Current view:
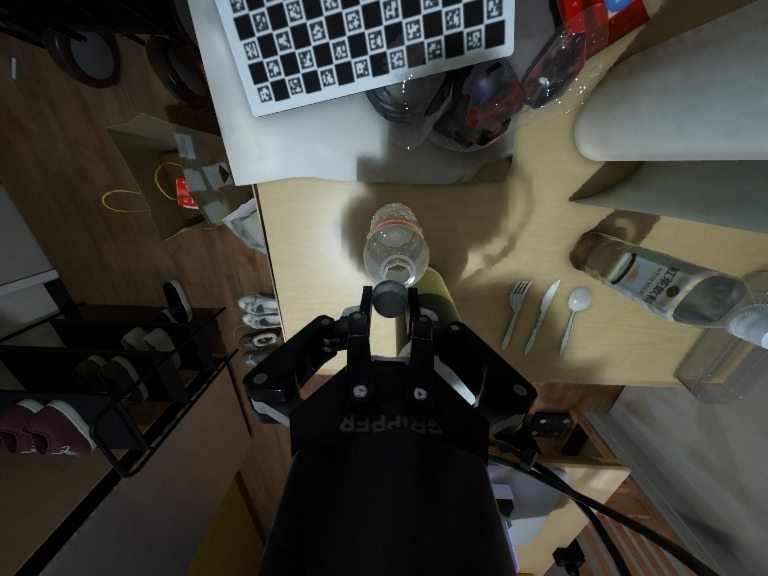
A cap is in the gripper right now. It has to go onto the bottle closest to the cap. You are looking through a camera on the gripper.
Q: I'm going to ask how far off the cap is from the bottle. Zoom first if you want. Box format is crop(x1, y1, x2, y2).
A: crop(340, 230, 440, 330)
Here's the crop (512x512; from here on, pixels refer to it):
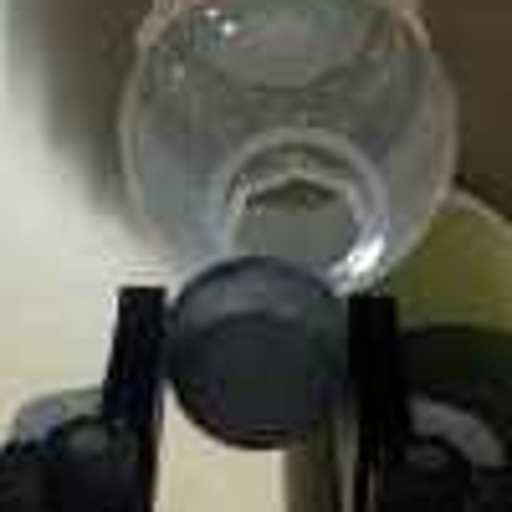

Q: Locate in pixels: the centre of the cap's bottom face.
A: (258, 341)

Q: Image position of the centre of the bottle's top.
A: (297, 239)

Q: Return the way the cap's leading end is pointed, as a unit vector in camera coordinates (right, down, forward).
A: [0.03, -0.51, 0.86]

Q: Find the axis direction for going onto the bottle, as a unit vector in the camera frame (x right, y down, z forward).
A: [0.02, -0.44, 0.90]

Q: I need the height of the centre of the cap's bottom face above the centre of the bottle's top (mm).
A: 15 mm

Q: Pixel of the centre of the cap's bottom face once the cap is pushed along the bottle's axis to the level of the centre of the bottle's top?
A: (258, 296)

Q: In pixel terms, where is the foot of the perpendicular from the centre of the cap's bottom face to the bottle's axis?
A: (300, 281)

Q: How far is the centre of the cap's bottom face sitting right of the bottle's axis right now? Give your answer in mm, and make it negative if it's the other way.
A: -7

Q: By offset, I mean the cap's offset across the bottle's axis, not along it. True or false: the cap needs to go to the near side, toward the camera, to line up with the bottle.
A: True

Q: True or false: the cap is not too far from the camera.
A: False
